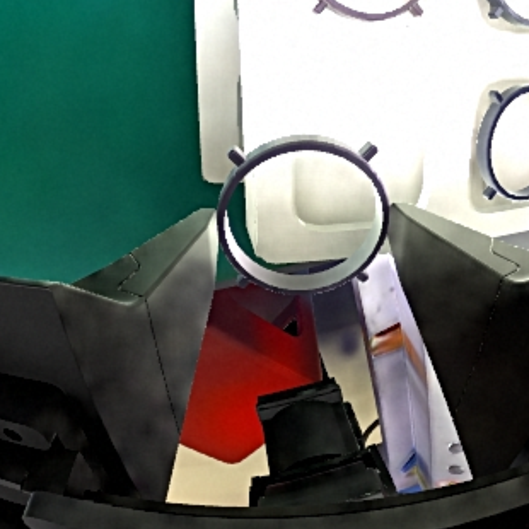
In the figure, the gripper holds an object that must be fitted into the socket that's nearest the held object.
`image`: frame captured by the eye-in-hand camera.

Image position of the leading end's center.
(302, 213)
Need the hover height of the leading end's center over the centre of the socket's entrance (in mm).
22.0 mm
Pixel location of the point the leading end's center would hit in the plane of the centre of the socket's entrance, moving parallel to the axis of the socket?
(289, 190)
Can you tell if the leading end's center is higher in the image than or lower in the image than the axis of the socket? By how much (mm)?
Lower, 11.1 mm
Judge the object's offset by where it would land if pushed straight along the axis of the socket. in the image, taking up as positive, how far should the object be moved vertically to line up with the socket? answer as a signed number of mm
+11.1 mm
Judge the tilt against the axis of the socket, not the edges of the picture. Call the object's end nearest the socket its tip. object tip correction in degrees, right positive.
-6
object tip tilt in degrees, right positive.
6
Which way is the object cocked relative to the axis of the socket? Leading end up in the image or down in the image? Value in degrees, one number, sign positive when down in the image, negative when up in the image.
-7
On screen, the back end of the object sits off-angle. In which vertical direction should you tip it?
Up
